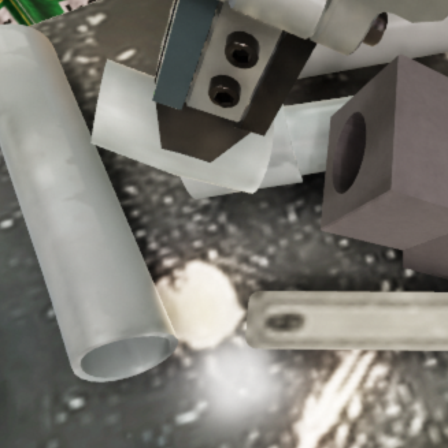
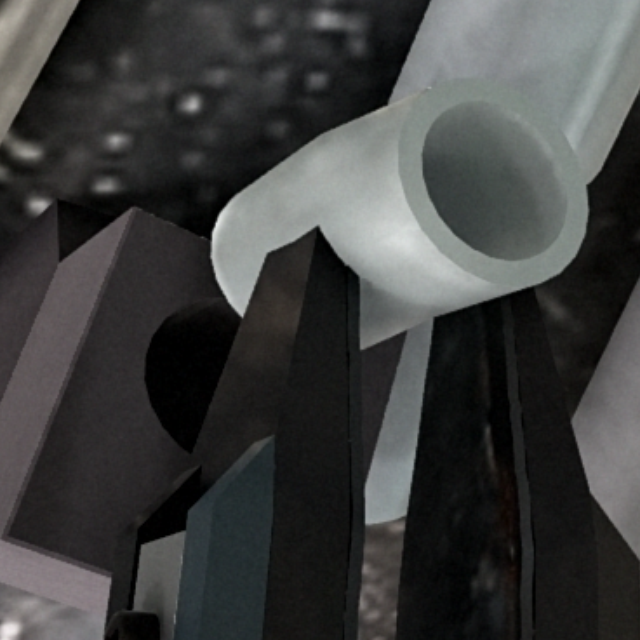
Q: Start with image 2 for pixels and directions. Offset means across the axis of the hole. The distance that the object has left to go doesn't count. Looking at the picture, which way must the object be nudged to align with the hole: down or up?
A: Down
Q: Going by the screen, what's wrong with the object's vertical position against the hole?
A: It's high
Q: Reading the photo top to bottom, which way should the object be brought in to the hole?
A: Toward the bottom
